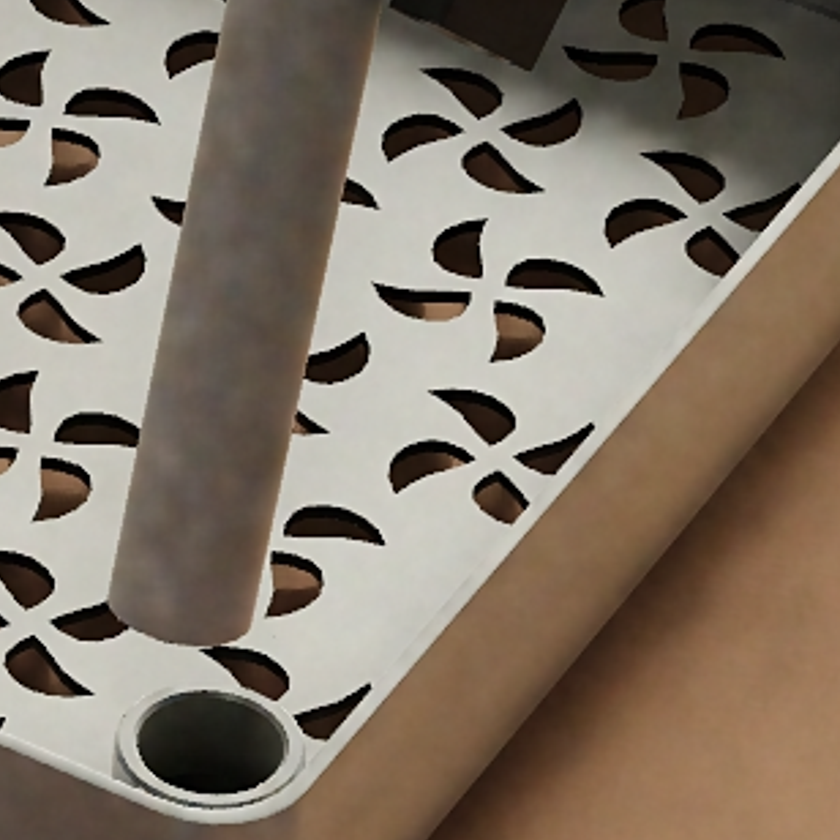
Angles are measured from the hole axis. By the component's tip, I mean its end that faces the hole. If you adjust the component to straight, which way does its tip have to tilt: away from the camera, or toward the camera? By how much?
Away from the camera, 14 degrees
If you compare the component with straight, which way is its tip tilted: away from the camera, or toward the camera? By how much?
Toward the camera, 14 degrees
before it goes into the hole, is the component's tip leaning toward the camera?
yes
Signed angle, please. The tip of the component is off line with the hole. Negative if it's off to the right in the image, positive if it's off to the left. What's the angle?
6°
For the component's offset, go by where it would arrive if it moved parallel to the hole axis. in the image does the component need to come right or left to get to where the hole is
right
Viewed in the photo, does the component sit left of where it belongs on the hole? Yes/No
Yes
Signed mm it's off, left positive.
3.6 mm
